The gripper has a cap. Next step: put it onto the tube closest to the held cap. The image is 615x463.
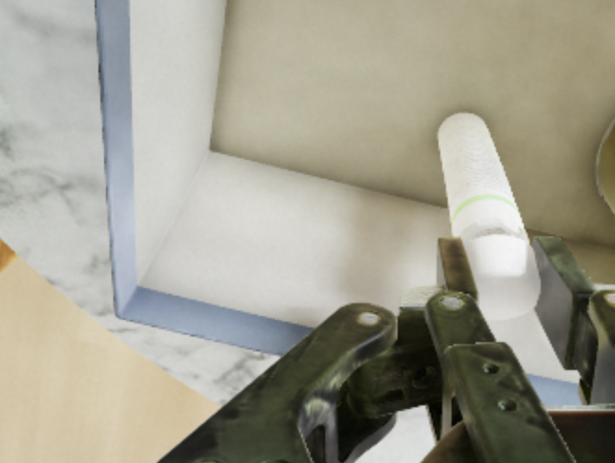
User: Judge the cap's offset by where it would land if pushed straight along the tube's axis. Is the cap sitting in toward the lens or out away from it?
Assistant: in

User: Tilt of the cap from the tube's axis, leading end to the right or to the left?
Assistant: Right

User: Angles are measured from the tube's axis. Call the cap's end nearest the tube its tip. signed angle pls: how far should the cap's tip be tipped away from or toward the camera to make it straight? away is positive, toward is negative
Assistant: +14°

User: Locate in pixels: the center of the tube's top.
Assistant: (492, 248)

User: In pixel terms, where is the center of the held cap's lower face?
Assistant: (494, 260)

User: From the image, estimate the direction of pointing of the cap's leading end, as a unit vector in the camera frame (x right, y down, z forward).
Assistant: [0.01, -0.70, 0.72]

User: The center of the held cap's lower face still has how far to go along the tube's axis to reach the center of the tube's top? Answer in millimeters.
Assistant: 11 mm
